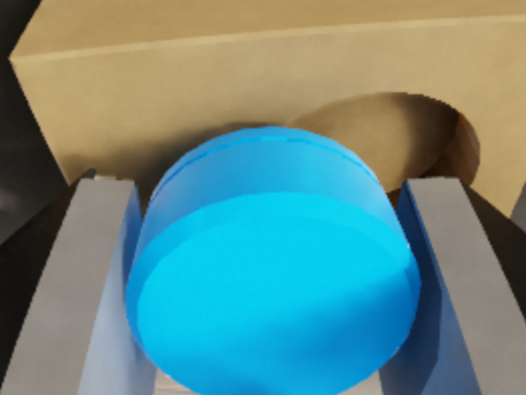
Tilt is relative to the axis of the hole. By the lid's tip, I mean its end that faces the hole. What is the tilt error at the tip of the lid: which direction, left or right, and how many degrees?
Left, 3°
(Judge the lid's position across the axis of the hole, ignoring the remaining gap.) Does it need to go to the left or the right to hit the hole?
right
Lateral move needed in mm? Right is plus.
13 mm
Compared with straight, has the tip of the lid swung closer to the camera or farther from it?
farther
